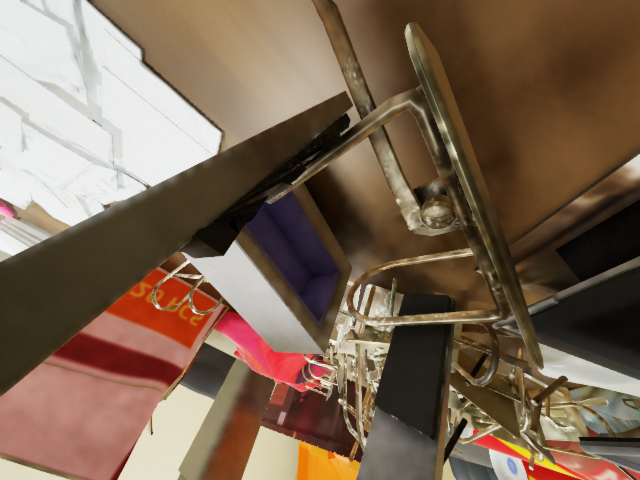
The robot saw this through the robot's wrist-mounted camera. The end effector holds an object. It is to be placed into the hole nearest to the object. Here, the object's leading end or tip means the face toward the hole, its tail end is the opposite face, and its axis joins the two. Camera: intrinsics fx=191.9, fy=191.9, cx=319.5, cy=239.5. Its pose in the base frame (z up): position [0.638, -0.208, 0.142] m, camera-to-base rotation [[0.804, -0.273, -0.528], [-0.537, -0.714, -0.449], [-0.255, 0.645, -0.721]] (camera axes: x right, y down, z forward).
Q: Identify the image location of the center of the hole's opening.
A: (302, 251)
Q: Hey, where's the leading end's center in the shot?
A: (318, 246)
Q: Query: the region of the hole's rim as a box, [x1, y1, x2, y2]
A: [240, 186, 339, 322]
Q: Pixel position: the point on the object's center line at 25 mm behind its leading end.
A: (353, 235)
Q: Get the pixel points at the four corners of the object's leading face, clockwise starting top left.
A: (269, 196), (286, 185), (355, 285), (346, 302)
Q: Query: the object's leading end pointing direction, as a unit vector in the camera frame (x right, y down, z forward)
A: [-0.68, 0.24, 0.69]
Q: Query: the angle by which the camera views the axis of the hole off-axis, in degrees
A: 52
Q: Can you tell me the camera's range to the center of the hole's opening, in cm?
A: 13.0 cm
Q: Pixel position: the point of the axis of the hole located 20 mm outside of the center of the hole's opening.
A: (326, 243)
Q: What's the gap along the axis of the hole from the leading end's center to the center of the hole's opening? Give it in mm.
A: 19.9 mm
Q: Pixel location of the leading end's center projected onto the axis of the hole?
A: (326, 243)
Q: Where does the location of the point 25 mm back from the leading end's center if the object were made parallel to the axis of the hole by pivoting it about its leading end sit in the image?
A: (357, 234)
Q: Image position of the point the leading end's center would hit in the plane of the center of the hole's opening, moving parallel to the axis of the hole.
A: (292, 254)
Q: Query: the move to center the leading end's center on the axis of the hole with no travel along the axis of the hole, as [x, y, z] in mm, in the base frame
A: [0.0, -5.5, -9.1]
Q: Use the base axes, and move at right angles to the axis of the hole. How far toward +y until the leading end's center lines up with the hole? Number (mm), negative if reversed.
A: -5.5
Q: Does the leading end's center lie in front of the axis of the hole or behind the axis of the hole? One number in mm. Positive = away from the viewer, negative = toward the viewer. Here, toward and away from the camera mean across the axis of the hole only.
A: -10.6
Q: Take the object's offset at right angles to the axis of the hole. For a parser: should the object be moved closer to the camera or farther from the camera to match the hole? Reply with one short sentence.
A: It should be moved farther from the camera.
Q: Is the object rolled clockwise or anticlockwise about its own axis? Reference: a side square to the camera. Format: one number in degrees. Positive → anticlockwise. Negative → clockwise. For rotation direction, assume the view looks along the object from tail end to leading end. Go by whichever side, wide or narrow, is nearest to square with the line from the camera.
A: 25
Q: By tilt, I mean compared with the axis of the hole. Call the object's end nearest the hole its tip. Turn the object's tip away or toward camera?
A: toward
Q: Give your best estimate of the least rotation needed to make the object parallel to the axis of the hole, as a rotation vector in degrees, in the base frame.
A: [0, 10, -6]
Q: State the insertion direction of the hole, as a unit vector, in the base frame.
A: [-1.00, 0.00, 0.00]
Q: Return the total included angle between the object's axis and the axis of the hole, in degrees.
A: 12
